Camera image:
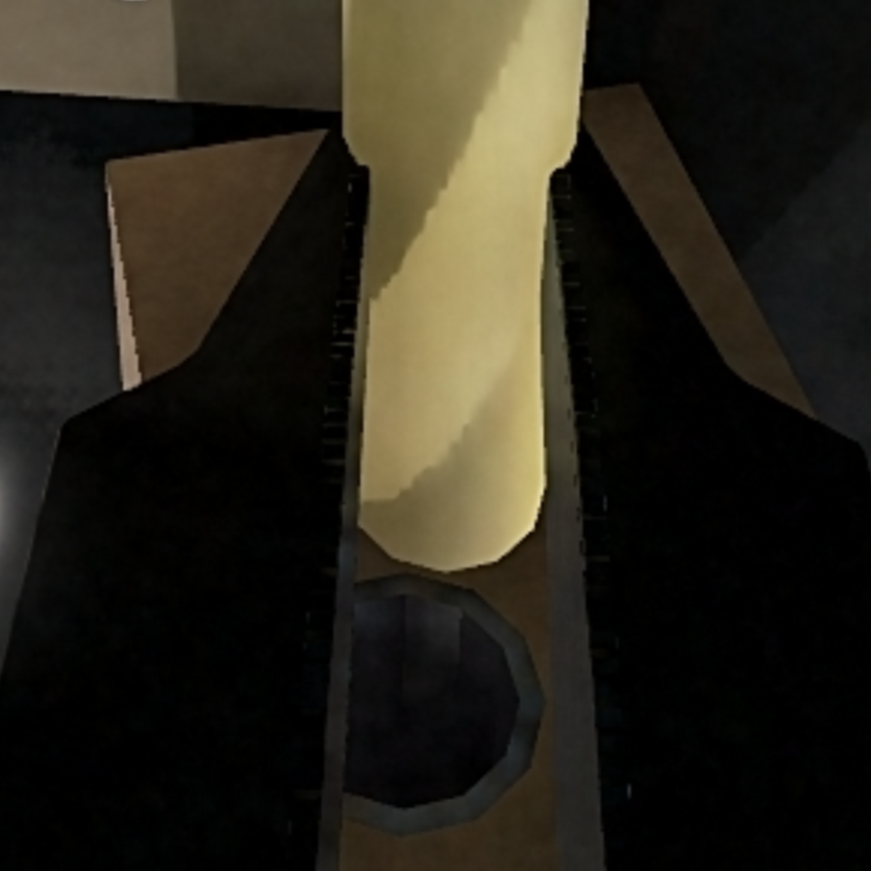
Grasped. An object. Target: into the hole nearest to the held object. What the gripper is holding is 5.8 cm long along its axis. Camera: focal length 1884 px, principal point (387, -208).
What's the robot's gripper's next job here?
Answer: Tilt the object's rear end 2° farther from the camera, pivoting on its leading end. Move the object 2 mm left and 3 mm closer to the camera. Then slide it straight in.
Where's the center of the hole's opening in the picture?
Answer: (405, 696)
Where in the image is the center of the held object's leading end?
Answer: (445, 481)
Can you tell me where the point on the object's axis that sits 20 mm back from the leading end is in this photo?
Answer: (453, 287)
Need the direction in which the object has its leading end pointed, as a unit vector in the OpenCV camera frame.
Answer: [-0.01, 0.83, 0.56]
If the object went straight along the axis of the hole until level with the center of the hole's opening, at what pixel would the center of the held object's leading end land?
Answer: (434, 661)
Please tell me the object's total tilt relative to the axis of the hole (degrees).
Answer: 2
